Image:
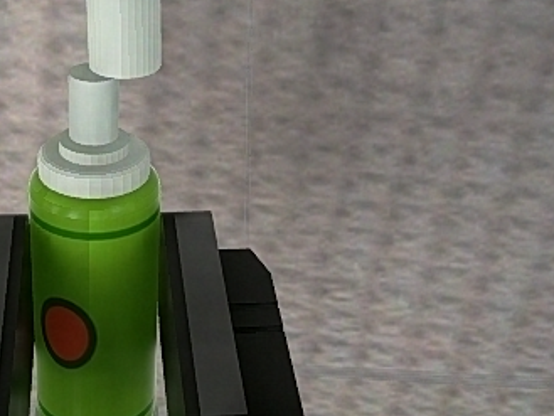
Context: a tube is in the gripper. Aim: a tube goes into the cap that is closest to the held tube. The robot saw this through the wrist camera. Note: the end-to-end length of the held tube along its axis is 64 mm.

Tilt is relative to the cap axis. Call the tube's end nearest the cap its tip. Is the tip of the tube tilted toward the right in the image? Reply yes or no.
yes
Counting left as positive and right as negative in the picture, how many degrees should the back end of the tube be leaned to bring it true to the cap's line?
-1.6°
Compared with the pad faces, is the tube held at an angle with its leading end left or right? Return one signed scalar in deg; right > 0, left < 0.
+0.7
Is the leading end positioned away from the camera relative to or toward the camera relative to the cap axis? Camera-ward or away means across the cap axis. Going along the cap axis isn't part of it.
toward
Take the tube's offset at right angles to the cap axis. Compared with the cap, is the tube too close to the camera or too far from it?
Too close
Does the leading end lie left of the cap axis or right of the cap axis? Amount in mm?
4.0 mm left
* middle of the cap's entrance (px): [125, 64]
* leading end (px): [93, 71]
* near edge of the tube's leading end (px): [93, 82]
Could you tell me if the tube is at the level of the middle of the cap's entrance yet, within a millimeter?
yes
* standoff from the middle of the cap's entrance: 0.2 mm
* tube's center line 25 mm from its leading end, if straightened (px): [100, 241]
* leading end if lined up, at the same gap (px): [125, 66]
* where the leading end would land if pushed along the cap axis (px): [93, 70]
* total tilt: 1.7°
